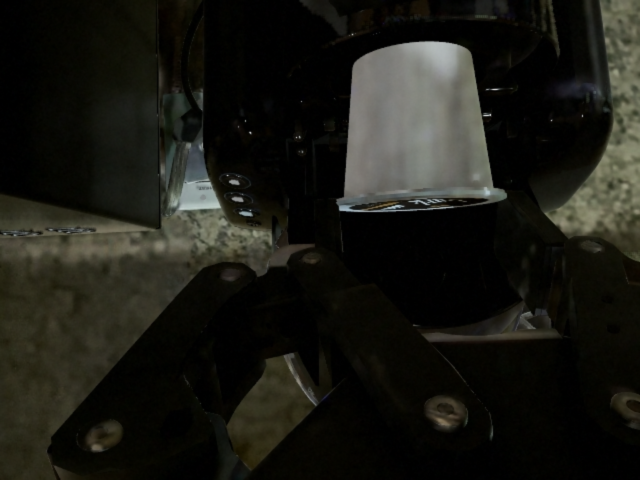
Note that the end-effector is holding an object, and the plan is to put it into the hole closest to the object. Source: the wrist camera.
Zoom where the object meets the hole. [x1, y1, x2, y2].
[230, 0, 590, 360]
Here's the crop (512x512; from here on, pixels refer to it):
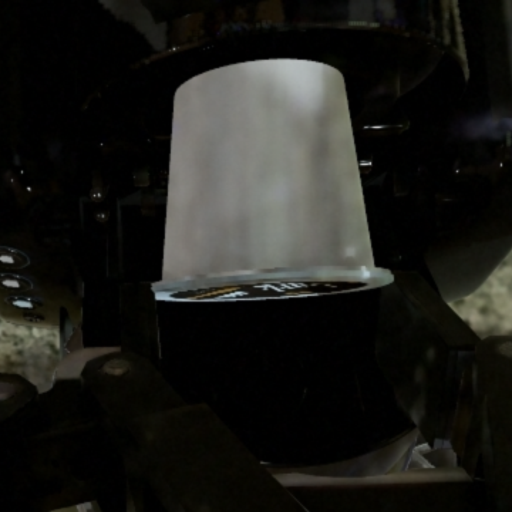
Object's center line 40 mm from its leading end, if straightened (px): (269,275)
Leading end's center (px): (257,91)
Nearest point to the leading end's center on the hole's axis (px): (268,134)

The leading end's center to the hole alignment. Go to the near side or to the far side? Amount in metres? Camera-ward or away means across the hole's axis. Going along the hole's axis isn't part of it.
Far side, 0.030 m

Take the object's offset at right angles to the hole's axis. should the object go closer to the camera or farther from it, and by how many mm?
farther from the camera, 30 mm
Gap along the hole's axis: 0.004 m
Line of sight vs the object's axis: 72 degrees

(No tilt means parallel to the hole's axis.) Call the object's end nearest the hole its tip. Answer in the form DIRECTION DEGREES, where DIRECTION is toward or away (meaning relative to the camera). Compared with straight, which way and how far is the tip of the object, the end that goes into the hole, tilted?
toward 3

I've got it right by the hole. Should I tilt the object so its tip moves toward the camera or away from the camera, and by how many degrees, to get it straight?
Tip away from the camera, 3°
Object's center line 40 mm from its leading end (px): (266,276)

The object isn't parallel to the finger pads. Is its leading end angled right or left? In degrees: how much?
0 degrees

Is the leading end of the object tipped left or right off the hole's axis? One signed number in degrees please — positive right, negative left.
+1
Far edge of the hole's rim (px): (268,147)
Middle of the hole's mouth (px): (267,118)
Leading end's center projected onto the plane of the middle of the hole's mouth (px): (256,72)
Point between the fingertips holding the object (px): (262,312)
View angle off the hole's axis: 71 degrees
